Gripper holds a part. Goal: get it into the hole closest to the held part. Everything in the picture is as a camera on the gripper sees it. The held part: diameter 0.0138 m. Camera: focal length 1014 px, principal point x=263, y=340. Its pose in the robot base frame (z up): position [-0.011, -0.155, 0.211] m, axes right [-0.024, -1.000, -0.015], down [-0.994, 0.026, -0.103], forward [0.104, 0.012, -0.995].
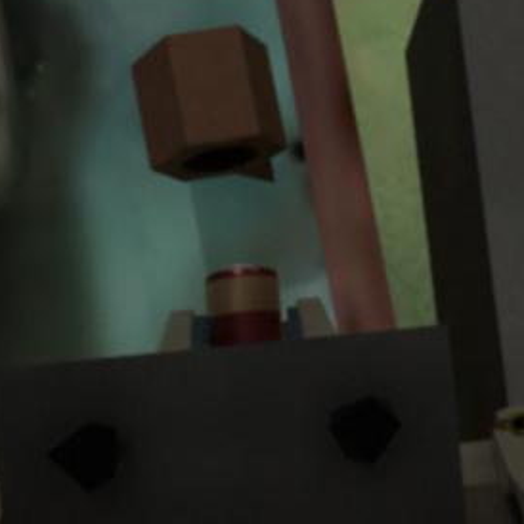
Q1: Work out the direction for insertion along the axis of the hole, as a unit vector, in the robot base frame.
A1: [0.99, 0.17, 0.00]
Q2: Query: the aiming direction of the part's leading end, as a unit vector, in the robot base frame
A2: [1.00, 0.07, 0.01]
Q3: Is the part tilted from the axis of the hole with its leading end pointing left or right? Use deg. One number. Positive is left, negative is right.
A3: -6
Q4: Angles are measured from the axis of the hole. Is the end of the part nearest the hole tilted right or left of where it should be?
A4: right
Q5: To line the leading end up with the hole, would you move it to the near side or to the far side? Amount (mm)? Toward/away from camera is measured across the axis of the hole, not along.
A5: Near side, 3.2 mm
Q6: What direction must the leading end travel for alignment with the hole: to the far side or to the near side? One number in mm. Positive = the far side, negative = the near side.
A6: -3.2
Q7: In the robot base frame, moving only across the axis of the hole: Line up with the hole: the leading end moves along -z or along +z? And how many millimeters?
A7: +z, 3.2 mm
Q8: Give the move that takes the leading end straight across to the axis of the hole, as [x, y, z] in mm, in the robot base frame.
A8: [0.0, -0.2, 3.2]
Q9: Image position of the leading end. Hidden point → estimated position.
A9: x=239, y=265
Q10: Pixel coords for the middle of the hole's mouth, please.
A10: x=220, y=160
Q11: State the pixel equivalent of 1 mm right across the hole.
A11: 5.3
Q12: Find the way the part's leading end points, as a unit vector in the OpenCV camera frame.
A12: [-0.09, -0.99, 0.09]
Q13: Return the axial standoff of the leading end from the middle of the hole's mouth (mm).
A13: 20.0 mm
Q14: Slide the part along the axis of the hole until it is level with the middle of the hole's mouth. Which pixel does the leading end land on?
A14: x=219, y=164
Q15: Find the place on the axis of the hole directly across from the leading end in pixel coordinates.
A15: x=240, y=262
